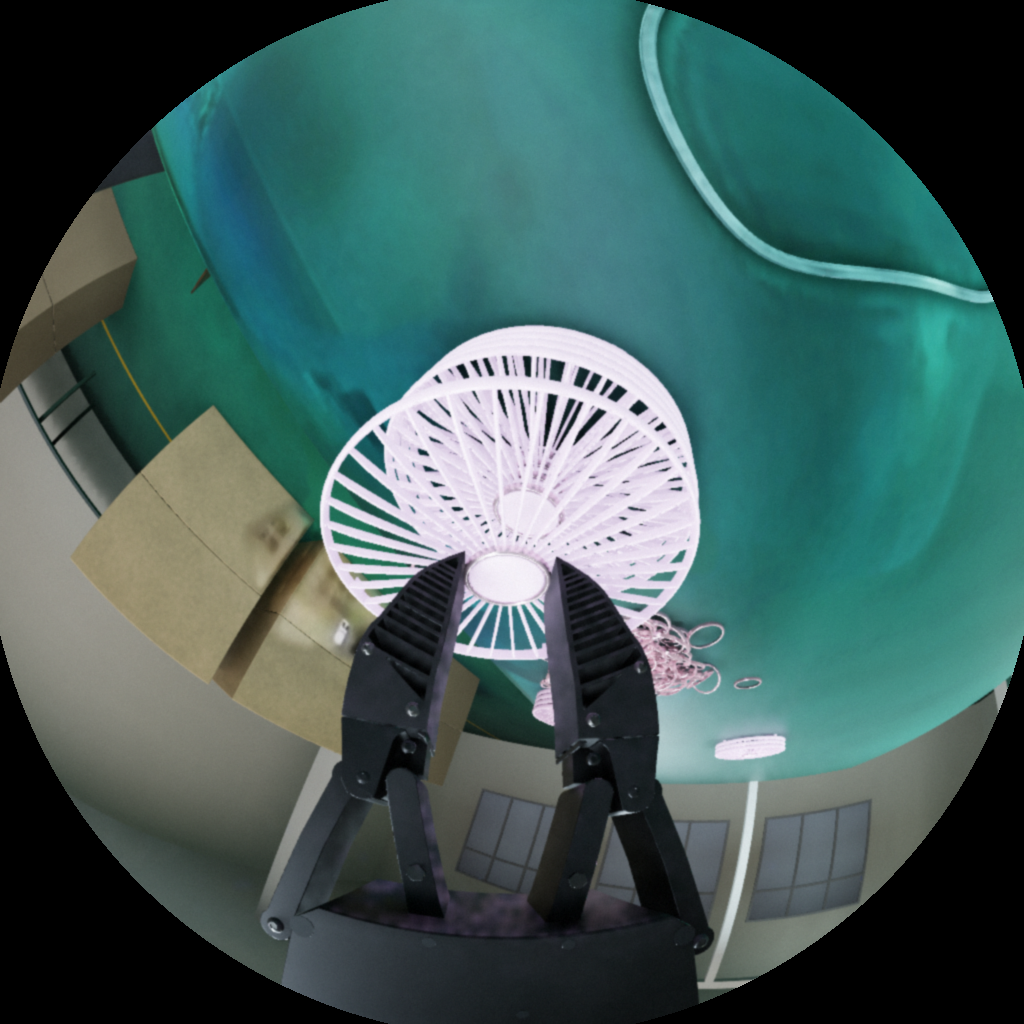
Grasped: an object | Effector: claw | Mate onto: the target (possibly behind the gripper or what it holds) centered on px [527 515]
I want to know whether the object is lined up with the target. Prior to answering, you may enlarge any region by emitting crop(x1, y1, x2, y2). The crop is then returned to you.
crop(210, 250, 680, 720)
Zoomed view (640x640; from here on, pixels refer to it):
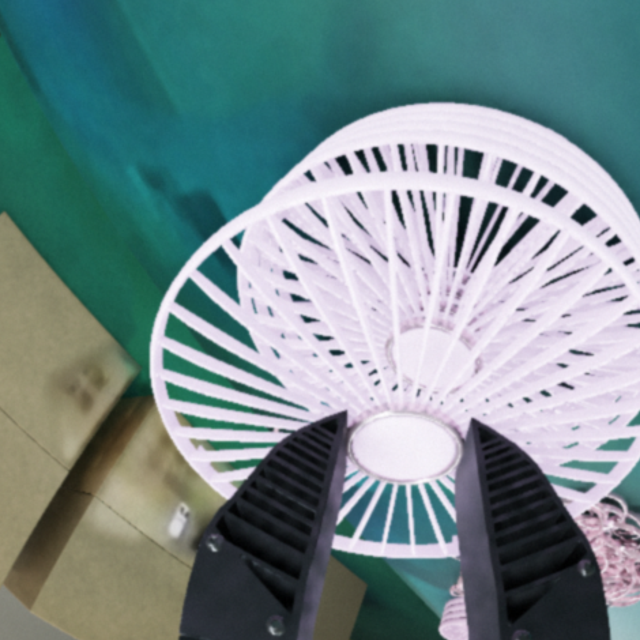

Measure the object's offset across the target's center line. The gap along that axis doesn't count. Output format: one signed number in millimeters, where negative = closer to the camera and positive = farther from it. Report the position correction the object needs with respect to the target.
2

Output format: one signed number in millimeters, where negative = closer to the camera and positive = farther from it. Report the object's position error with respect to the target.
-2

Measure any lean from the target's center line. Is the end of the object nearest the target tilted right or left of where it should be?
left

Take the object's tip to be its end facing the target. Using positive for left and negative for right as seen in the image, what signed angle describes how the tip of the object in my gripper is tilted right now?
12°

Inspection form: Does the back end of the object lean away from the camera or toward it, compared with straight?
The back end leans 8° toward the camera.

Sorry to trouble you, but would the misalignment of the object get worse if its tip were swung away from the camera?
Yes
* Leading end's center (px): [405, 417]
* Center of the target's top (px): [432, 361]
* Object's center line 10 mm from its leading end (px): [404, 445]
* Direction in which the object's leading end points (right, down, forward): [0.03, -0.65, 0.76]
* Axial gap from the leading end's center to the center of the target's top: 24 mm
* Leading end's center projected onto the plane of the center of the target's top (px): [427, 356]
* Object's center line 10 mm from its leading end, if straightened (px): [395, 447]
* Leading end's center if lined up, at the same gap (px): [411, 423]
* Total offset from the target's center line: 3 mm
